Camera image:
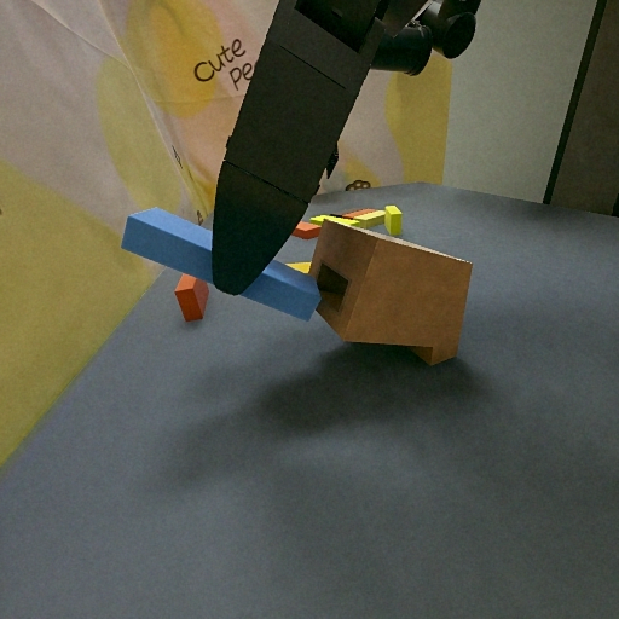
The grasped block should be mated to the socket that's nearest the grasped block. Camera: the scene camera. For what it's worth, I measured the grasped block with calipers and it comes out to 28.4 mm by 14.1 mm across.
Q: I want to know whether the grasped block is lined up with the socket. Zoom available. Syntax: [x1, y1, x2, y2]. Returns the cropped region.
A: [50, 60, 420, 430]
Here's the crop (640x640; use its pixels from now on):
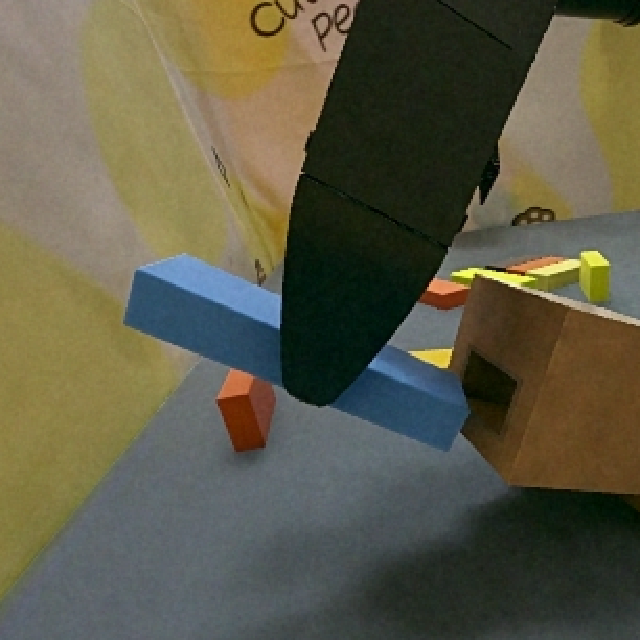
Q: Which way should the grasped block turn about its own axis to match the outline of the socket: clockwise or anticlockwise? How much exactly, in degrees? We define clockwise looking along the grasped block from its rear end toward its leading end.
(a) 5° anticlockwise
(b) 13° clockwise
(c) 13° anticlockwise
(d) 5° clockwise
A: a
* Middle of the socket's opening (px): (484, 389)
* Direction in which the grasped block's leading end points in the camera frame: [0.89, 0.36, 0.27]
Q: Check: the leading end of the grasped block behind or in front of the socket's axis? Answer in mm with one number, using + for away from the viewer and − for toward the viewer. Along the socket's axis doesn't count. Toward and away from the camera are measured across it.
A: 4.9
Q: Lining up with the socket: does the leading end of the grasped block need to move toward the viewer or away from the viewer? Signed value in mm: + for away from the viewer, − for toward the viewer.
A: -4.9
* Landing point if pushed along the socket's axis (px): (472, 414)
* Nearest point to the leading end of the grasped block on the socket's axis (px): (465, 386)
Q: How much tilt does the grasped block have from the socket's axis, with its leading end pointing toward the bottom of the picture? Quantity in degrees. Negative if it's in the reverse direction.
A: 14
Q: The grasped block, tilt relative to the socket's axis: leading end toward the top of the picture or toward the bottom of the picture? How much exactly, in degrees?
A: Down, 14°
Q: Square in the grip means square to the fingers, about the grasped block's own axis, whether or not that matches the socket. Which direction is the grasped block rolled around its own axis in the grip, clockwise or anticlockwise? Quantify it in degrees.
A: Clockwise, 1°
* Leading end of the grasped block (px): (453, 411)
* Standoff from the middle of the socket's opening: 6.3 mm
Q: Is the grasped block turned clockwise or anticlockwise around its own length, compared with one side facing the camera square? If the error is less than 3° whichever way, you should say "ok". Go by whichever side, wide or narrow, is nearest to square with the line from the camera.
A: Clockwise
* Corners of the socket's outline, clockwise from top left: (471, 349), (517, 381), (499, 436), (457, 396)
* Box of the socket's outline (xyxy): [457, 349, 517, 436]
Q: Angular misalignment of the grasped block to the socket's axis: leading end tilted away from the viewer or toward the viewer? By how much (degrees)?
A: Toward, 10°
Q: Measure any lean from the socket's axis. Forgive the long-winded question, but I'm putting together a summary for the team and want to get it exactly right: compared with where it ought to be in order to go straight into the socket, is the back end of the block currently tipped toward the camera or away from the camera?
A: Away
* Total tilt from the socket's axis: 18°
